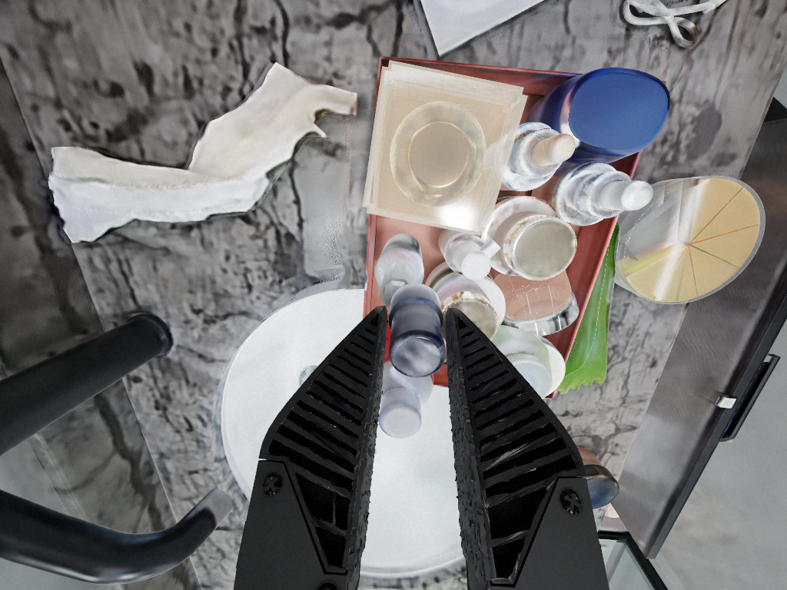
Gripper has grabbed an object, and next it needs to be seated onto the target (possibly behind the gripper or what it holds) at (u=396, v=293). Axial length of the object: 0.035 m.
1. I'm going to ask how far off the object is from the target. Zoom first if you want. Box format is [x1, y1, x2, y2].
[370, 270, 490, 390]
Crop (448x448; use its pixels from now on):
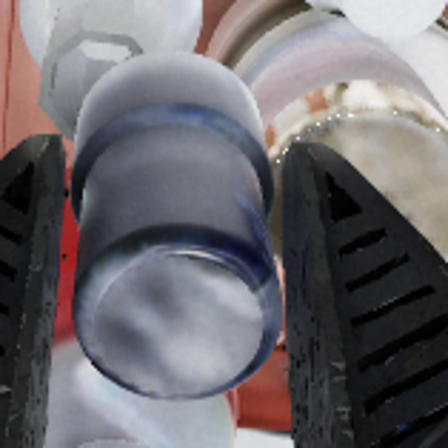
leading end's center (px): [168, 135]
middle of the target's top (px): [98, 89]
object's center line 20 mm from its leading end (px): [173, 229]
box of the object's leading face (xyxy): [76, 50, 260, 214]
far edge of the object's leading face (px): [162, 214]
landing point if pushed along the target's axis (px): [167, 89]
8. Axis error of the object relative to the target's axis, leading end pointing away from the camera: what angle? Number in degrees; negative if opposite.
-5
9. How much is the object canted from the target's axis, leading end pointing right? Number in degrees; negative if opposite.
-1
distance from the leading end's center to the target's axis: 9 mm
